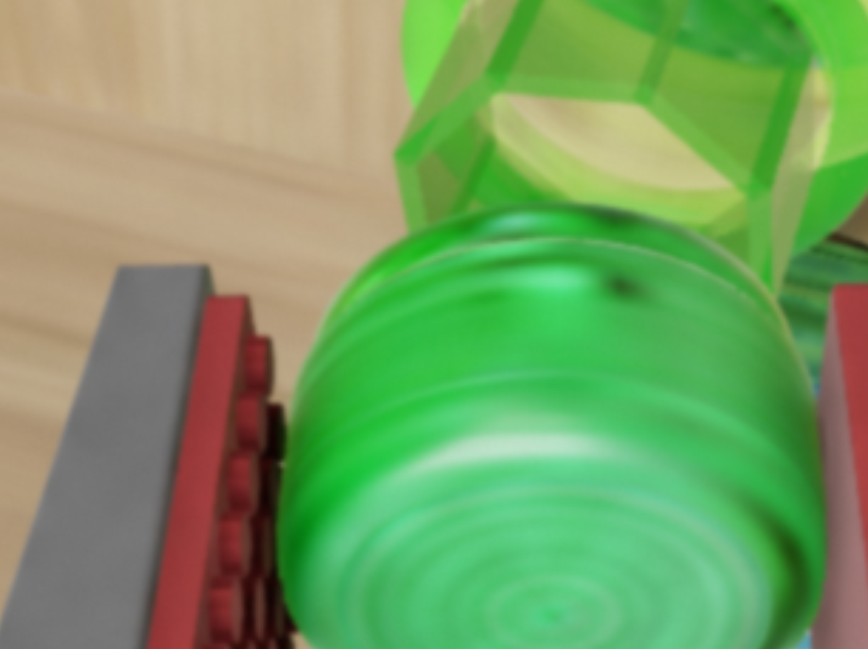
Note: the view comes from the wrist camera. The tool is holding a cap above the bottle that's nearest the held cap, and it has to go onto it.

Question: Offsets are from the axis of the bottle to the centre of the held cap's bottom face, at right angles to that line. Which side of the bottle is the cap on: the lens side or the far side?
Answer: the far side

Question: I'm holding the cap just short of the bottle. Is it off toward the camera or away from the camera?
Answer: It's off away from the camera.

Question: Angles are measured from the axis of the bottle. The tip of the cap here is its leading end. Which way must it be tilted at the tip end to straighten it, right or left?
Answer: right

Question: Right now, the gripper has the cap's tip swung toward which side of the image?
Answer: Left

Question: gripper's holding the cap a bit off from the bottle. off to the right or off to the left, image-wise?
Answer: to the right

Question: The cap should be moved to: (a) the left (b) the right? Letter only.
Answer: a

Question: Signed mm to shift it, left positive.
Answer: 1.3 mm
